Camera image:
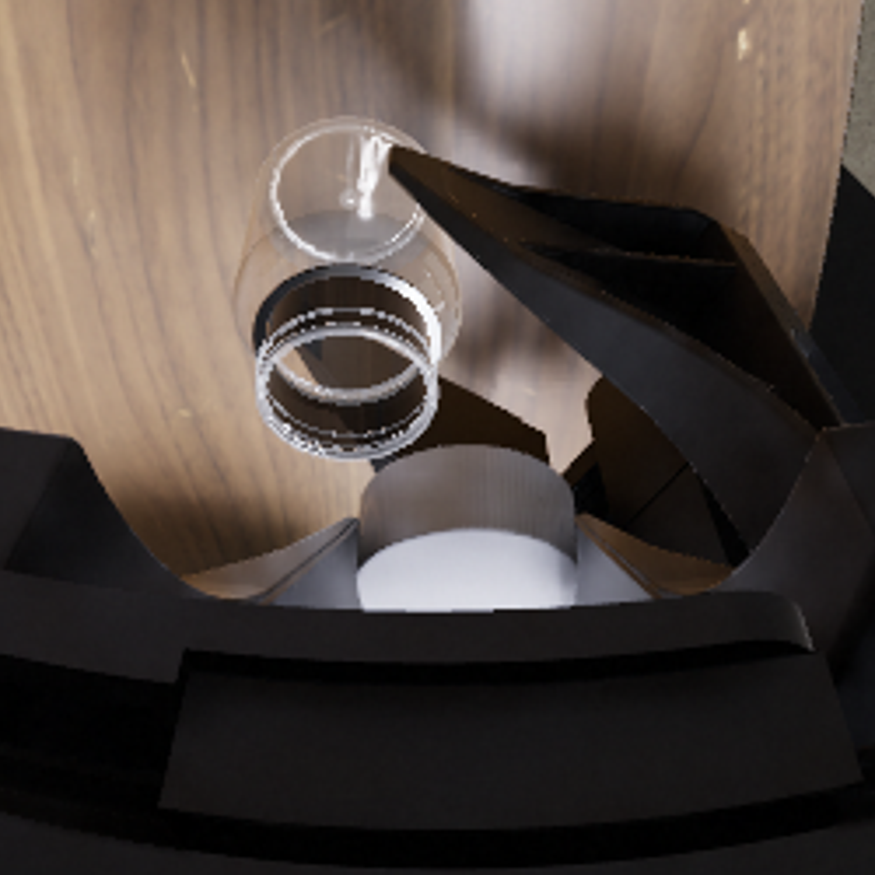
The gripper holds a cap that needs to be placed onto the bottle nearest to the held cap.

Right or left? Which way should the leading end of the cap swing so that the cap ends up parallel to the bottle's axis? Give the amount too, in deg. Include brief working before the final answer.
Leading end at [471, 509]
10 mm back along its center line: [472, 555]
If it were straight, that would be at [477, 552]
The difference has a component of 5.3 px left
At about 6.02 px/mm, that's 5.3 / 6.02 = 0.9 mm
Its back end leans asin(0.9 / 10) = 5° that way, so its leading end points right
Answer: 5° left
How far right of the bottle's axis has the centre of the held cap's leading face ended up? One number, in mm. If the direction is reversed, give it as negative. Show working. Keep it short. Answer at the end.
Leading end at [471, 509], bottle at [346, 400]
Gap along the axis ≈ 15.8 mm
Pushed straight on, it lands at [461, 449]
Its miss has a component of 111.0 px right
Scale that way ≈ 5.5 px/mm
Offset = 111.0 / 5.5 = 20.2 mm
Answer: 20.2
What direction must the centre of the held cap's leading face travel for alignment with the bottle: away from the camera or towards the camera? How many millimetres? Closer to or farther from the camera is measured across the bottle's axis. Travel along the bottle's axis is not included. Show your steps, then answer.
Leading end at [471, 509], bottle at [346, 400]
Gap along the axis ≈ 15.8 mm
Pushed straight on, it lands at [461, 449]
Its miss has a component of 57.0 px away from the camera
Scale that way ≈ 3.87 px/mm
Offset = 57.0 / 3.87 = 14.7 mm
Answer: 14.7 mm towards
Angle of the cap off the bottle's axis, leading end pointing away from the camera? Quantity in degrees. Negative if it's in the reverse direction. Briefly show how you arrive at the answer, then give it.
If it were straight, the cap would be seen about 49° from end-on
It's seen about 53° from end-on
Its back end leans 53 - 49 = 4° away from the camera, so its leading end points towards the camera
Answer: -4
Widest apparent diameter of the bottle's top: 184 px
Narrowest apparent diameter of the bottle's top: 134 px
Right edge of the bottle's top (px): [439, 394]
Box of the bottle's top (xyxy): [255, 328, 438, 462]
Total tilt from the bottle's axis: 7°
